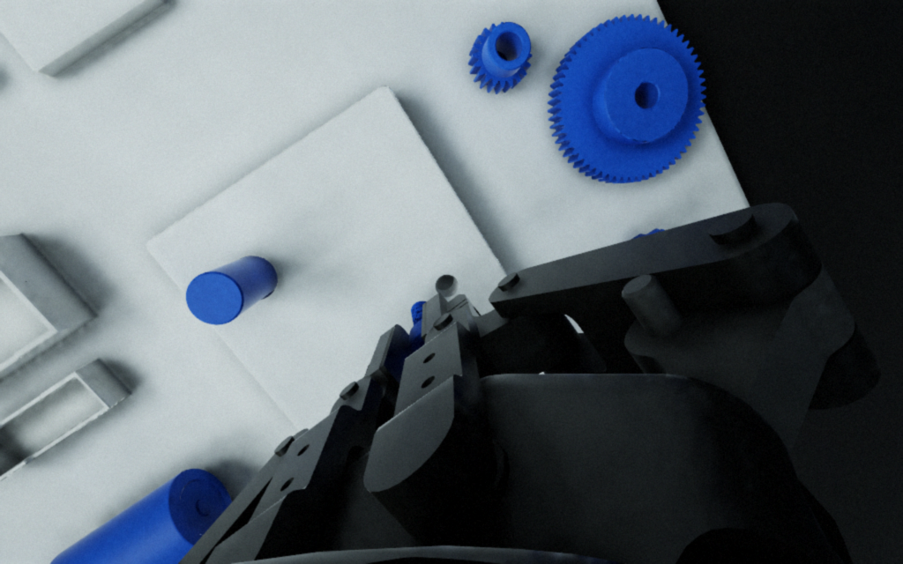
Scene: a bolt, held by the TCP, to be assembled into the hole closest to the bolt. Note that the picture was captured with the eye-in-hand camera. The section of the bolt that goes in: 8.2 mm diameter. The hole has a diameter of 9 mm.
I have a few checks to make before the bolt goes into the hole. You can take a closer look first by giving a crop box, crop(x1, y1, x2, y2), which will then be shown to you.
crop(360, 230, 490, 360)
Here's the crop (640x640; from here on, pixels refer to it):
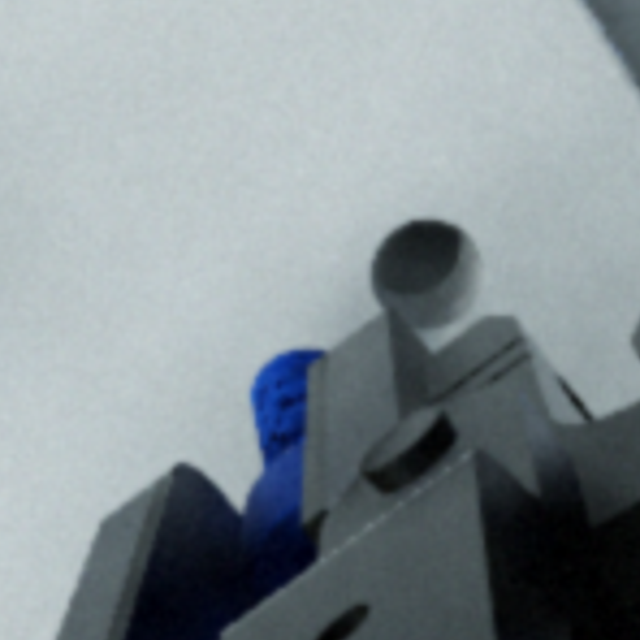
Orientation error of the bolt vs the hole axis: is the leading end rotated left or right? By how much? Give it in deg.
Hard to tell from this view: probably between 32° left and 3° right. I'd look again from closer, or from another side.
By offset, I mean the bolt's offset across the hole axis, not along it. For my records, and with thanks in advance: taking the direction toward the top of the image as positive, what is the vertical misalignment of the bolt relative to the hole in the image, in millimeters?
-7.8 mm
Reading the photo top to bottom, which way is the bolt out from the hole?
Toward the bottom
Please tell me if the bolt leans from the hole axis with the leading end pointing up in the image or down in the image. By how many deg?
Unclear from this view: probably between 31° up and 5° down. A closer look or another angle would help.
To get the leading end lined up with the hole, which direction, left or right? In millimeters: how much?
10.6 mm right
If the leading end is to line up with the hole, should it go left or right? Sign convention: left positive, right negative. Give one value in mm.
-10.6
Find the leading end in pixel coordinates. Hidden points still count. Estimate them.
[302, 392]
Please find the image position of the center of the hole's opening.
[428, 275]
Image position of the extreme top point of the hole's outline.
[428, 219]
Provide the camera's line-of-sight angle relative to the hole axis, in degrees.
13
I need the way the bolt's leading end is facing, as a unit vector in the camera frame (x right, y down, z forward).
[-0.17, -0.37, 0.91]
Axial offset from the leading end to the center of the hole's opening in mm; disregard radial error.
Hard to tell from nearly end-on: roughly 1 to 19 mm. A look from the side would settle it.
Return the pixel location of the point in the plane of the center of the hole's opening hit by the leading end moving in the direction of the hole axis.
[298, 372]
